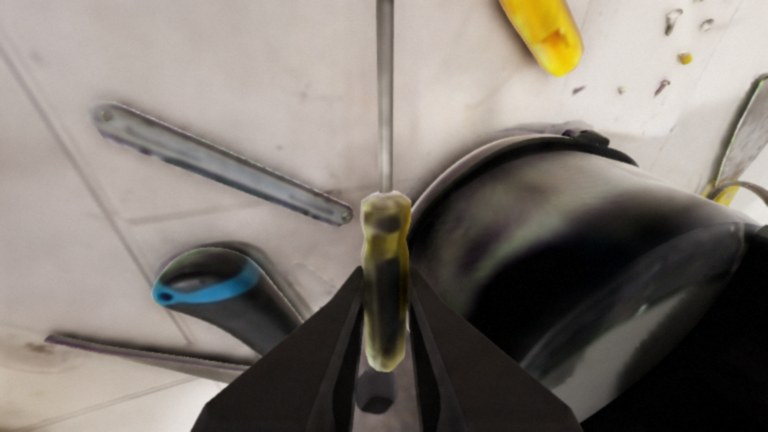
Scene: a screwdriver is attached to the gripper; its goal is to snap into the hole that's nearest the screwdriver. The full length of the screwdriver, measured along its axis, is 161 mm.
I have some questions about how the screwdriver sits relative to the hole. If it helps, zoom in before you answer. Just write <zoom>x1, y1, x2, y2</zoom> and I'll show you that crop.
<zoom>280, 220, 480, 420</zoom>
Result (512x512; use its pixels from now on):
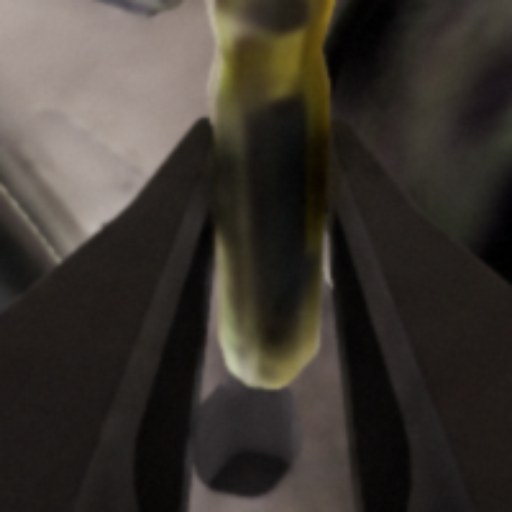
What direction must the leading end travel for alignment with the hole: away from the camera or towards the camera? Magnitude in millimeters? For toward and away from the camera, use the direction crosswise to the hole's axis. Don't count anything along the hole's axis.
Towards, 6.2 mm
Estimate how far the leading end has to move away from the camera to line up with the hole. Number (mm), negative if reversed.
-6.2
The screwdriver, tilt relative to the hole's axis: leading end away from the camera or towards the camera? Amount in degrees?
Towards, 8°
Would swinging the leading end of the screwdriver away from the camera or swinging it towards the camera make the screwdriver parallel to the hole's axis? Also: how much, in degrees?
Away, 8°
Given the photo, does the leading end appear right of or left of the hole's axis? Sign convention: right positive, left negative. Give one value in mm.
5.2
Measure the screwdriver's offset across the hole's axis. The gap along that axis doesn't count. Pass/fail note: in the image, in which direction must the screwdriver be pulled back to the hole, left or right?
Left
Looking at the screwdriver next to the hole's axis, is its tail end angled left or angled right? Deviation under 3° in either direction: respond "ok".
ok
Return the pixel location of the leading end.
(269, 361)
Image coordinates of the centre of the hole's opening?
(246, 430)
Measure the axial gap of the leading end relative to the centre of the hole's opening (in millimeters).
13.0 mm
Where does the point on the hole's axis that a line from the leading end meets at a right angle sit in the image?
(243, 395)
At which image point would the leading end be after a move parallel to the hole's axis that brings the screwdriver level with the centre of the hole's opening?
(270, 397)
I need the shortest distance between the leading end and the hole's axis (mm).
8.2 mm
